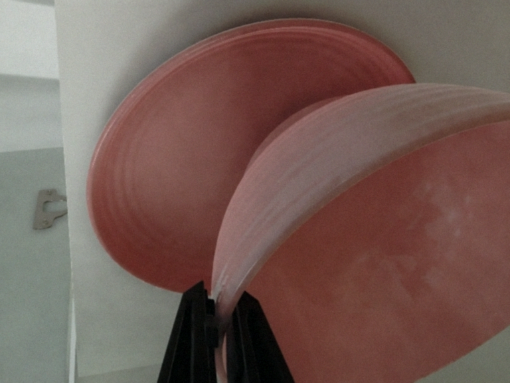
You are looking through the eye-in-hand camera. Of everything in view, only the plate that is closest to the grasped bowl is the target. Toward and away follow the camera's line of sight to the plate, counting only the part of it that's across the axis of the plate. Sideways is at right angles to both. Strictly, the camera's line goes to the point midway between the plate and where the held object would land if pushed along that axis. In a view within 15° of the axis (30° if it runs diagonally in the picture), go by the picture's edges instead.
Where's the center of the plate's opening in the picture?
x=270, y=196
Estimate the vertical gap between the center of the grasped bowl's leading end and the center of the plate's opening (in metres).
0.0068 m
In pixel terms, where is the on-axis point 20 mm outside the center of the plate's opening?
x=284, y=224
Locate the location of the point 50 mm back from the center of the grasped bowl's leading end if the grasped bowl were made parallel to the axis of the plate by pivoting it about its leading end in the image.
x=380, y=260
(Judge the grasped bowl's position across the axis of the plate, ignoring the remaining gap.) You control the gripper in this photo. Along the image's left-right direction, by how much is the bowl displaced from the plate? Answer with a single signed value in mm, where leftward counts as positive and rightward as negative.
-28.8 mm
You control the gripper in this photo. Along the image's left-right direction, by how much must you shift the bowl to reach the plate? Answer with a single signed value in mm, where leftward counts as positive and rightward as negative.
+28.8 mm
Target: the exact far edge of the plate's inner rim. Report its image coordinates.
x=318, y=266
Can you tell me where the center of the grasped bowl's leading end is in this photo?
x=328, y=181
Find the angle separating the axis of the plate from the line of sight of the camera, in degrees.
48 degrees
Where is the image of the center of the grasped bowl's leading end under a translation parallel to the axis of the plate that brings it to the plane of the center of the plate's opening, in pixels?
x=322, y=172
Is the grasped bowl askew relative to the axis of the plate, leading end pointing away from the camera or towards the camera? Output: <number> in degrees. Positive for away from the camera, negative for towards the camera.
5
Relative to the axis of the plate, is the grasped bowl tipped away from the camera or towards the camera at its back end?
Towards
